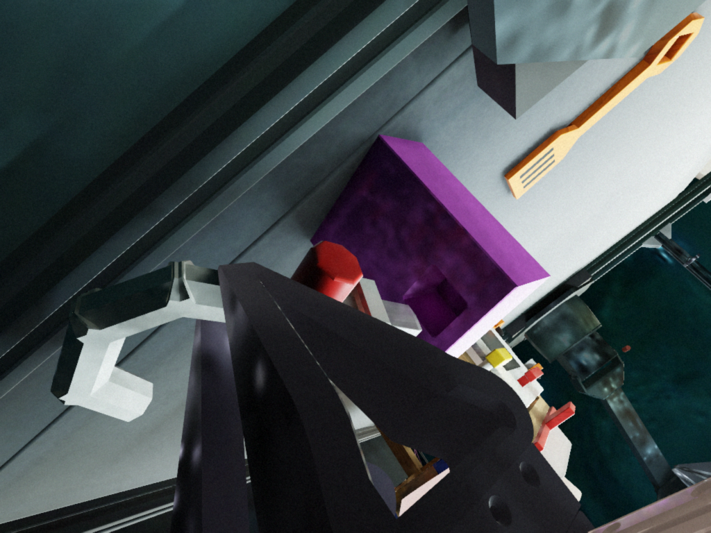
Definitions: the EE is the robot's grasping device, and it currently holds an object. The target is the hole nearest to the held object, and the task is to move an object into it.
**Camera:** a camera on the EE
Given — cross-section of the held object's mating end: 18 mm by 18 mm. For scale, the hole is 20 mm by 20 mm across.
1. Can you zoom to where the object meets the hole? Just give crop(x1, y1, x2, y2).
crop(380, 250, 560, 430)
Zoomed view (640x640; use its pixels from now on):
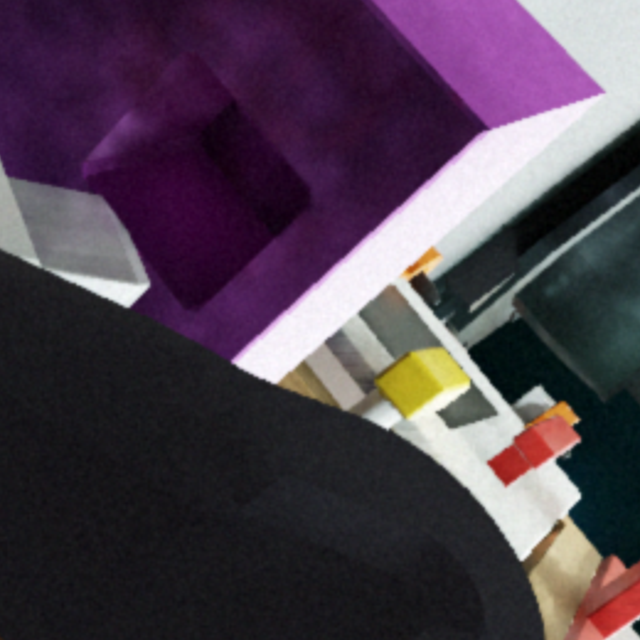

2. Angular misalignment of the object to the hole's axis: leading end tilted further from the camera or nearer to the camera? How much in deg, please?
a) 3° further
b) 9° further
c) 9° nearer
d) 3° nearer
c

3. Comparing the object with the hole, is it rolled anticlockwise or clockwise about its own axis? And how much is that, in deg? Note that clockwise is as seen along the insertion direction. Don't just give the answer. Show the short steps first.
Across its leading end, its midline runs from (106, 244) to (134, 311)
Matched to the hole, that would run from (106, 244) to (134, 311)
So it's rolled about 0°
Answer: 0°

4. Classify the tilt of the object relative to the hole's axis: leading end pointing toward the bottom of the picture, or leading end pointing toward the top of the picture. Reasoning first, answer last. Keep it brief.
Leading end at (120, 277)
10 mm back along its center line: (33, 263)
If it were straight, that would be at (53, 300)
The difference has a component of 41.7 px toward the top of the picture
At about 11.77 px/mm, that's 41.7 / 11.77 = 3.5 mm
Its back end leans asin(3.5 / 10) = 20° that way, so its leading end points toward the bottom of the picture
Answer: down

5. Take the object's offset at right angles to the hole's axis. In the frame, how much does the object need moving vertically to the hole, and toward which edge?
6.6 mm, toward the top edge

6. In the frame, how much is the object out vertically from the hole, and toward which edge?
6.6 mm, toward the bottom edge

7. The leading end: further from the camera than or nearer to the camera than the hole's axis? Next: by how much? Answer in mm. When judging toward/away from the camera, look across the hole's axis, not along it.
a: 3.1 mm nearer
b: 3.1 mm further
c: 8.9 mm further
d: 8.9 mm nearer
a

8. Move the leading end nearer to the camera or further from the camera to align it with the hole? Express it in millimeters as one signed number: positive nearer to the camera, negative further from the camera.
-3.1
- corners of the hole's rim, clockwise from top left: (188, 43), (317, 197), (191, 318), (76, 168)
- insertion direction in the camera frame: [0.67, -0.10, 0.74]
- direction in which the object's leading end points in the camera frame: [0.82, 0.20, 0.53]
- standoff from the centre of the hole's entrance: 20.3 mm
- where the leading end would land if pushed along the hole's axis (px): (236, 237)
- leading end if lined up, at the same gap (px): (71, 216)
